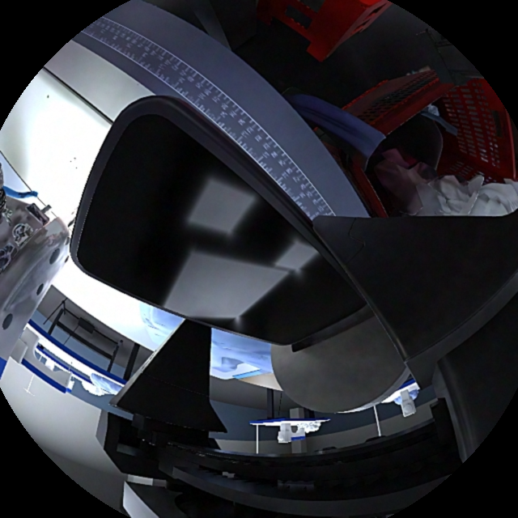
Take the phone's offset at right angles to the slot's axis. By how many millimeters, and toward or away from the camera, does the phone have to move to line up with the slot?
5 mm toward the camera.
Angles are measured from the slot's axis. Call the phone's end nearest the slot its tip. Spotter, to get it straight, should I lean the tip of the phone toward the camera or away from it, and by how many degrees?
Toward the camera, 9.7°
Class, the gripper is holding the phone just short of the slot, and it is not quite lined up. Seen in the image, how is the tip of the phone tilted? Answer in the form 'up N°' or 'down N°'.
up 5.0°
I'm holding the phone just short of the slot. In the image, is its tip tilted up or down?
Up
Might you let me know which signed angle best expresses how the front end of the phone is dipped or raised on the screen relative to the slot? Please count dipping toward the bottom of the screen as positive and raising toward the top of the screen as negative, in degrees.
-5.0°
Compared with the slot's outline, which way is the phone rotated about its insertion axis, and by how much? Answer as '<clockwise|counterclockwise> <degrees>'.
counterclockwise 2.3
